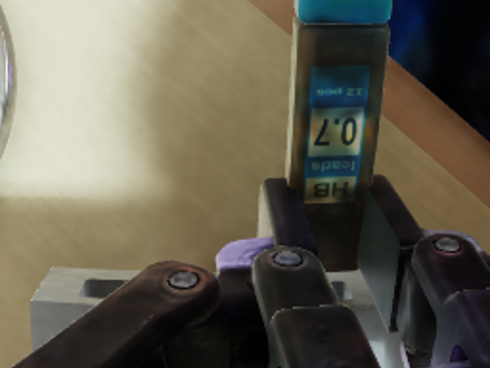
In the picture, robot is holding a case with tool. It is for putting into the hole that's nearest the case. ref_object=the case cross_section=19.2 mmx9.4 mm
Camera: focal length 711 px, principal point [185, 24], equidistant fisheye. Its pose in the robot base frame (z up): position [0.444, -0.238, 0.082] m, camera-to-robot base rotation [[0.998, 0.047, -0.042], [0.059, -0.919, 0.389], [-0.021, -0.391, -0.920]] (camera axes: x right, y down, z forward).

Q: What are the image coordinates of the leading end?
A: [319, 263]

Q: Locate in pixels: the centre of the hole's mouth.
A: [304, 291]

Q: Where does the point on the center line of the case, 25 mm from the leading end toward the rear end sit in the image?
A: [328, 181]

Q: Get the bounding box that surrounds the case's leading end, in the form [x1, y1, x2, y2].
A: [279, 249, 360, 277]

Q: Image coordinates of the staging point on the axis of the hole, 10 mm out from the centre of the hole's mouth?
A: [306, 254]

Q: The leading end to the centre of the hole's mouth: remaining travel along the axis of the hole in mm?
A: 8 mm

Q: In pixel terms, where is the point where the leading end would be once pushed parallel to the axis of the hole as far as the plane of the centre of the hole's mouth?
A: [317, 291]

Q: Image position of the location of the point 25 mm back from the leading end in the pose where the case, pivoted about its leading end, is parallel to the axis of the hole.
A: [323, 165]

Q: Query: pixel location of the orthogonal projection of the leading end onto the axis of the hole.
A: [305, 263]

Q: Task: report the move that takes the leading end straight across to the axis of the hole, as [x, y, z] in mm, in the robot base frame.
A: [-3.3, -0.1, -0.1]

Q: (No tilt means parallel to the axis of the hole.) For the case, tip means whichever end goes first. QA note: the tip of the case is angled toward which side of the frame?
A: Left

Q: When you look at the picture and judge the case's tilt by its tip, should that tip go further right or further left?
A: The tip should go further right.

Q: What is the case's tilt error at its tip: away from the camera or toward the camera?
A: The tip is off by 21° away from the camera.

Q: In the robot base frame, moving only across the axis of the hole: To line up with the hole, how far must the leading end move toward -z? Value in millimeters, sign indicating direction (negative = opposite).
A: 0

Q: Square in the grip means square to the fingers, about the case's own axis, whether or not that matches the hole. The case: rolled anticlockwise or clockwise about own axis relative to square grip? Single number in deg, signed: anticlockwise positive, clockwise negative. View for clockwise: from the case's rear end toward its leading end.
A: -1

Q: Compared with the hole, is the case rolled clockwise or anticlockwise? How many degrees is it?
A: 1° anticlockwise

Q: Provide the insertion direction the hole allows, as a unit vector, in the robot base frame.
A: [0.04, -0.92, -0.40]

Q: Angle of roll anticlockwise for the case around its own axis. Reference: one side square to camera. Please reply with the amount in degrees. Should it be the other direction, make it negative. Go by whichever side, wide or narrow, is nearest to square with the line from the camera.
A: 12
